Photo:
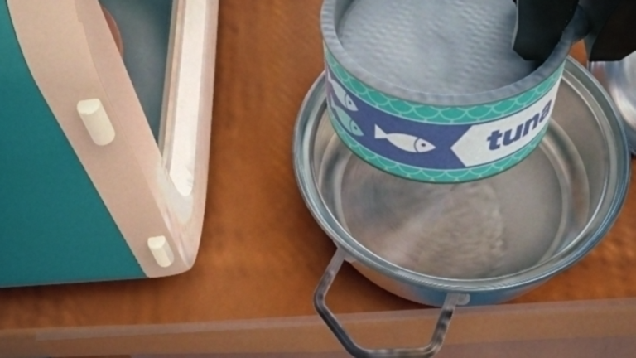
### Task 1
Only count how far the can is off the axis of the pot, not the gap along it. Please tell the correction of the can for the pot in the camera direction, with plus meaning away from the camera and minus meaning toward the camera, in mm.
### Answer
-3.4 mm
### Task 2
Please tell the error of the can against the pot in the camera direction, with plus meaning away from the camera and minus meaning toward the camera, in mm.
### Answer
+3.4 mm
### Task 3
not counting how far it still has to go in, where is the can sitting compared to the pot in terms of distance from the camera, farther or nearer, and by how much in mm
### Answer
farther, 3.4 mm
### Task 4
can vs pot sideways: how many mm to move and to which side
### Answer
7.6 mm, right
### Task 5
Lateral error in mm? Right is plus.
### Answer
-7.6 mm
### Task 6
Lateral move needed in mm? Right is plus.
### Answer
7.6 mm
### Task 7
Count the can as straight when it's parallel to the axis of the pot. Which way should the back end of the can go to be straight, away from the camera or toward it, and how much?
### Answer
Toward the camera, 5.5 degrees.
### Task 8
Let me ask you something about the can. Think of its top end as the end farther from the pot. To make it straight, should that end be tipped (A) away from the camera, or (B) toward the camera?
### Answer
B
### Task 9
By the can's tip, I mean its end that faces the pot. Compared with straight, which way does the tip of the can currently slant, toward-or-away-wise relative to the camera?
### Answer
Toward the camera
